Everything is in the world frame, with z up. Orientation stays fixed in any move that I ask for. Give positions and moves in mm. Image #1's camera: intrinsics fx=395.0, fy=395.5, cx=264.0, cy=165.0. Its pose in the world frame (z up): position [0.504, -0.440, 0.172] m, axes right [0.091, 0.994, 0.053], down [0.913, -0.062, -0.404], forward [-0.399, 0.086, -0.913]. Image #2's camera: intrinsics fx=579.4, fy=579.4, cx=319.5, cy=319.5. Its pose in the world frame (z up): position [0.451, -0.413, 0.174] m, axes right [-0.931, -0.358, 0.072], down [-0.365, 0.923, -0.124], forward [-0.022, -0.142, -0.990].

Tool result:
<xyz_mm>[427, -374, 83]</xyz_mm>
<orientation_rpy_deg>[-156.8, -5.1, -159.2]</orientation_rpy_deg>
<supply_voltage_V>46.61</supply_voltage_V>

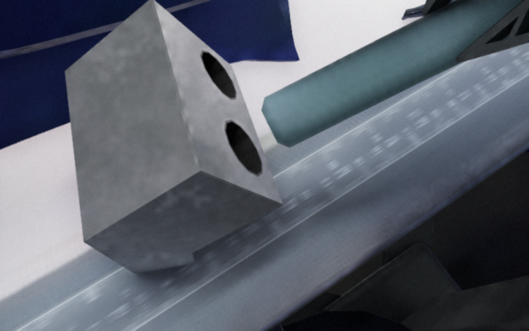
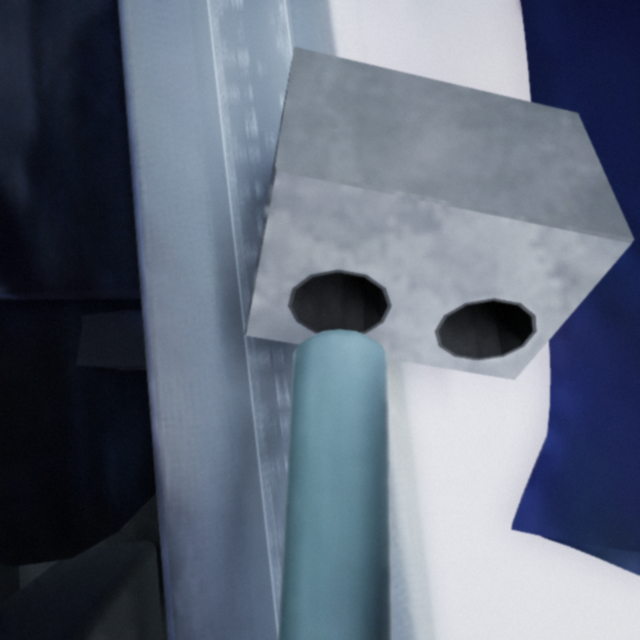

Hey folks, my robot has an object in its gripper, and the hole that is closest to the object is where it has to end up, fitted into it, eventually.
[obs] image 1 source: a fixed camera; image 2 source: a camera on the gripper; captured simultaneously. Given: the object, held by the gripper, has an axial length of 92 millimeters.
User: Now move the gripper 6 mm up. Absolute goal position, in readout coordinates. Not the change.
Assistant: [427, -374, 89]
